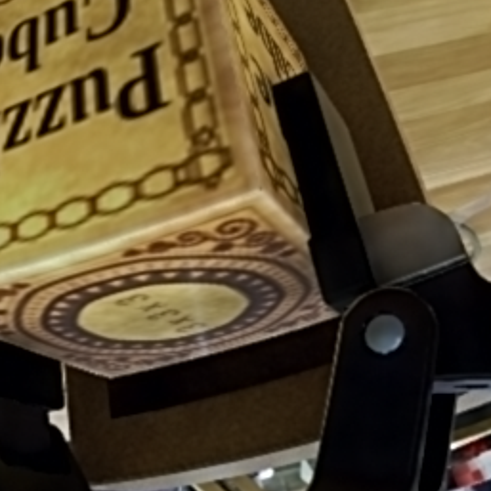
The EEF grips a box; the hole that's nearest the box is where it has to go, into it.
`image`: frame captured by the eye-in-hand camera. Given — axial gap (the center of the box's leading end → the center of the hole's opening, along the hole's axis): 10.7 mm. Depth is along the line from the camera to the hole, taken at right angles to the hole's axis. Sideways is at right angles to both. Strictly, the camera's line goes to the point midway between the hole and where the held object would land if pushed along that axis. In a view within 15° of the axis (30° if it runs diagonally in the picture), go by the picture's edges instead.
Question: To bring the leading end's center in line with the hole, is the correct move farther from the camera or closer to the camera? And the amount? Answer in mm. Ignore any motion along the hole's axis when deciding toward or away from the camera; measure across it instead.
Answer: Farther, 0.1 mm
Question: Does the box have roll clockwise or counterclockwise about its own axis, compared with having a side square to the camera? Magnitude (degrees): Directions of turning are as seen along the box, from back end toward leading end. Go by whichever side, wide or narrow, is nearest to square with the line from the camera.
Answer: Clockwise, 36°
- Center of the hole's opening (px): (211,258)
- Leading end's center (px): (212,214)
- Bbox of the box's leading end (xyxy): [90, 56, 378, 378]
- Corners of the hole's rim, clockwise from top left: (90,184), (302,98), (376,347), (110,419)
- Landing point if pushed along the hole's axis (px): (232,231)
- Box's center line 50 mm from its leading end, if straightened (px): (76,100)
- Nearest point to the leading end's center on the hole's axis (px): (189,243)
